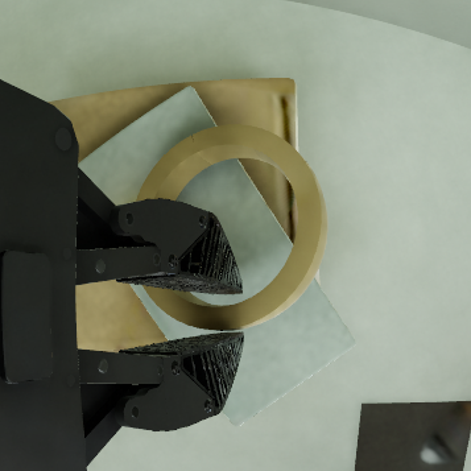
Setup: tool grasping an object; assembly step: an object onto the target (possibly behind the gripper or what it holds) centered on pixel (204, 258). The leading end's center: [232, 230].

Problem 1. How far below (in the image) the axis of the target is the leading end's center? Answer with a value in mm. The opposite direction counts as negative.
-13.6
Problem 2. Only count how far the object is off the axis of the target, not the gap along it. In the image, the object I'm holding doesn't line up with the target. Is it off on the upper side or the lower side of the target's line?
upper
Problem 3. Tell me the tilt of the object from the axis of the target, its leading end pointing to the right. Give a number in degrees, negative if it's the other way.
17
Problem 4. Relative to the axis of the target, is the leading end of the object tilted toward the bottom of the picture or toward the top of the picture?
Down
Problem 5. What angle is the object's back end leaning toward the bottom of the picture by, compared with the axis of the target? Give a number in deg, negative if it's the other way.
-8
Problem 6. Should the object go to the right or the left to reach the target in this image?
The left
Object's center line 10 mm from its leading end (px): [225, 226]
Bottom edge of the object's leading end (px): [230, 328]
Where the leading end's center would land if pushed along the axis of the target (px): [234, 232]
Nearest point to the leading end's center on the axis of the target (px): [199, 259]
